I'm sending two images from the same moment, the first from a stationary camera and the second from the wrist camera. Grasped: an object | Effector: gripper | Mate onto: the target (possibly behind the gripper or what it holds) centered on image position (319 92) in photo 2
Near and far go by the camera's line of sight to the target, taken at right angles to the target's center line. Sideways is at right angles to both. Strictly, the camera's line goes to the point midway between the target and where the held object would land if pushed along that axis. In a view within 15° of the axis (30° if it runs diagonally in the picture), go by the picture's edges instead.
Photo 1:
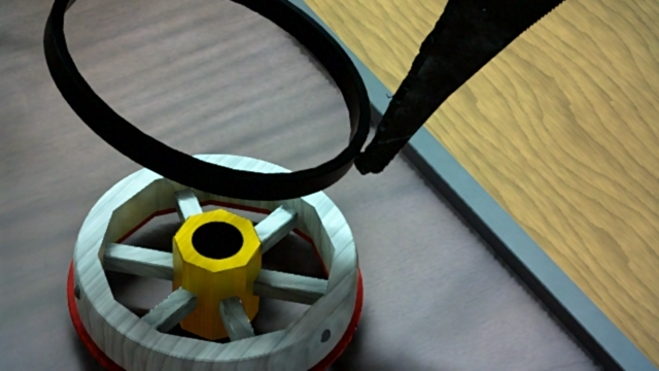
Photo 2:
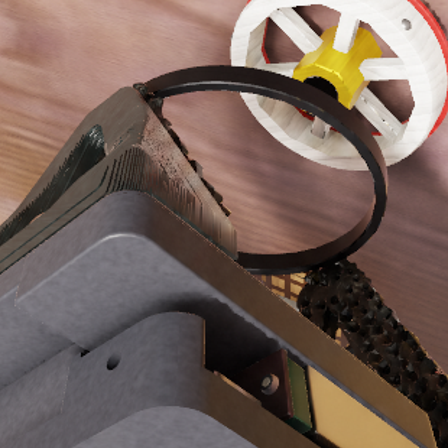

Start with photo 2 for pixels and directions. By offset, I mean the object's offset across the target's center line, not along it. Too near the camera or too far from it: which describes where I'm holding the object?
Too near the camera.
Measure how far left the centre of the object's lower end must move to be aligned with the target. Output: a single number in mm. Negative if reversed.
-3.4
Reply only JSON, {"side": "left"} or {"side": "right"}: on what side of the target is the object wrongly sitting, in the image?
{"side": "left"}
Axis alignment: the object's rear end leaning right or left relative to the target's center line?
Right
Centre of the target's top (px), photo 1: (216, 239)
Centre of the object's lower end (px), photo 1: (206, 82)
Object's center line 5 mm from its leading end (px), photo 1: (214, 65)
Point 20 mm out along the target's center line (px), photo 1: (219, 178)
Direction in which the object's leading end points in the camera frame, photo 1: [-0.38, 0.71, 0.59]
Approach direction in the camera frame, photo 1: [-0.07, 0.70, 0.71]
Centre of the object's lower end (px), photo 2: (242, 173)
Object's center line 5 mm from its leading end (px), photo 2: (239, 188)
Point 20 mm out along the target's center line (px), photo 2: (289, 133)
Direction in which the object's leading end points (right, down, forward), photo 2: [0.17, -0.73, 0.66]
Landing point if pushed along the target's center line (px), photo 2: (316, 76)
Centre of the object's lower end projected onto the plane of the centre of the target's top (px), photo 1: (201, 225)
